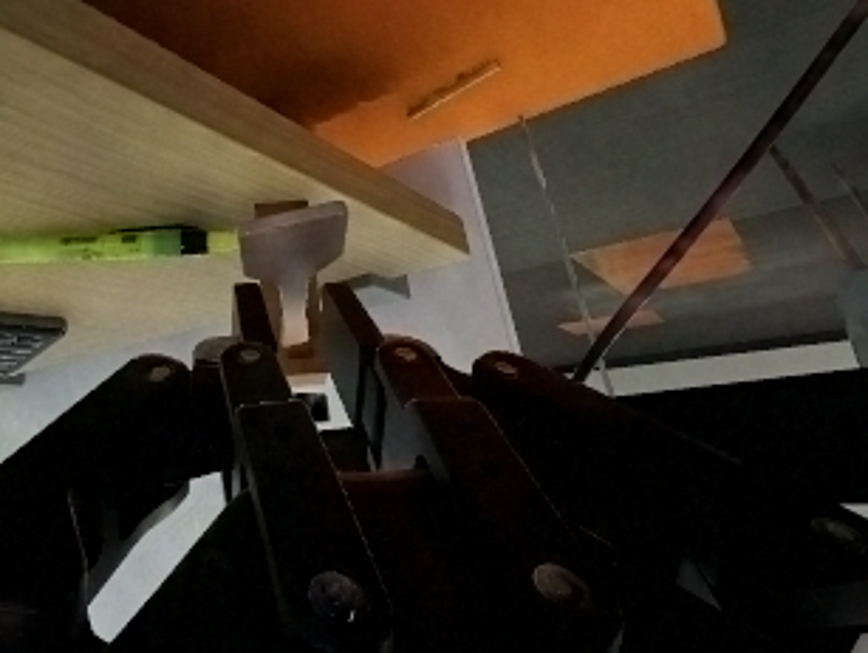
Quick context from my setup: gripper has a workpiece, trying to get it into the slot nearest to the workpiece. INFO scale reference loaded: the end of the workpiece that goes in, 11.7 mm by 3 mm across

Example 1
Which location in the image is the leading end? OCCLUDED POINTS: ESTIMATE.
[294, 341]
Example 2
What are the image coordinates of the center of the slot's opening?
[299, 354]
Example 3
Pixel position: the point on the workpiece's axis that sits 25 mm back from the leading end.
[294, 330]
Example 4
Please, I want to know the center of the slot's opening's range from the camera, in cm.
26.3 cm
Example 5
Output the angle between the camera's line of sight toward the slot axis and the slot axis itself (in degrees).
9
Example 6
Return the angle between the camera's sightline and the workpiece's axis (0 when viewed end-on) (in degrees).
9
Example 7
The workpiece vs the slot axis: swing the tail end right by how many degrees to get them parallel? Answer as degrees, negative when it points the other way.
0
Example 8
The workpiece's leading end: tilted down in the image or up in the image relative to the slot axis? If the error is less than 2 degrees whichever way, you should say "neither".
neither
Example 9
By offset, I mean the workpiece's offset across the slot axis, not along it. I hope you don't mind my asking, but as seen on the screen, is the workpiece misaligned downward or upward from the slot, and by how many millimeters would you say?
Upward, 4.0 mm
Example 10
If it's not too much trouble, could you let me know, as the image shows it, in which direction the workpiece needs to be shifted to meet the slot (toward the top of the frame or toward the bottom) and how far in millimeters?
Toward the bottom of the frame, 4.0 mm
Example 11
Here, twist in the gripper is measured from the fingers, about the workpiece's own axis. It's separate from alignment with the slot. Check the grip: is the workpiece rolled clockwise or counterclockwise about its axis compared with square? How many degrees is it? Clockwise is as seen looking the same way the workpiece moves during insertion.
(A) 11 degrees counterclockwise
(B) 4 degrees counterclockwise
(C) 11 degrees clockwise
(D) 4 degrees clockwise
A
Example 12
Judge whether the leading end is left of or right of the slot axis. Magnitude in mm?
1.9 mm left
